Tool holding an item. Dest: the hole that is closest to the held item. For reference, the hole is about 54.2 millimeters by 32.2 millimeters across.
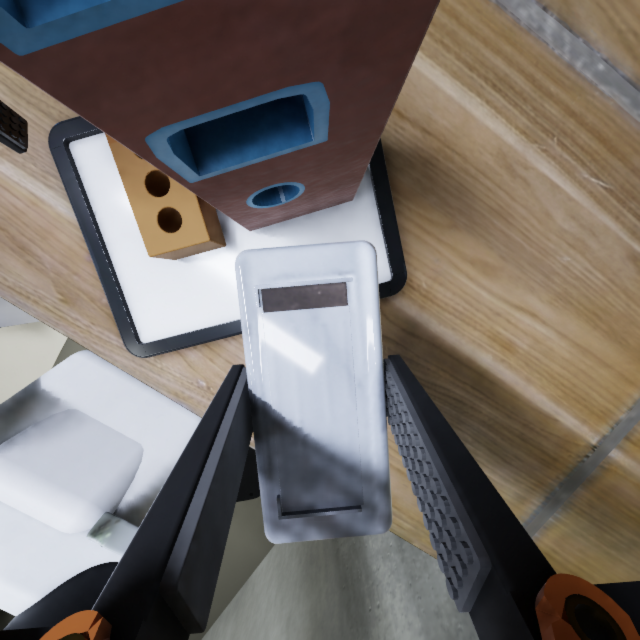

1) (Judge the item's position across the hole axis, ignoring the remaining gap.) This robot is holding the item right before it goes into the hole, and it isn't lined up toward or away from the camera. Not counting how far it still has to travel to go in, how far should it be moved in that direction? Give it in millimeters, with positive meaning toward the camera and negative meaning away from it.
-8.1 mm

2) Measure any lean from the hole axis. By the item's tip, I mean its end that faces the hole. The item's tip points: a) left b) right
b

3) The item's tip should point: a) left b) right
a

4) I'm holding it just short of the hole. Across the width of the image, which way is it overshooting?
To the right.

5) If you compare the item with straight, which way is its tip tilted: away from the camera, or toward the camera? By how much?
Away from the camera, 3 degrees

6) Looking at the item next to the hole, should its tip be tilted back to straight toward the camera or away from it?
Its tip should be tilted back toward the camera.

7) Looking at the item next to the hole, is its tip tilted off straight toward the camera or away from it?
Its tip is tilted off away from the camera.
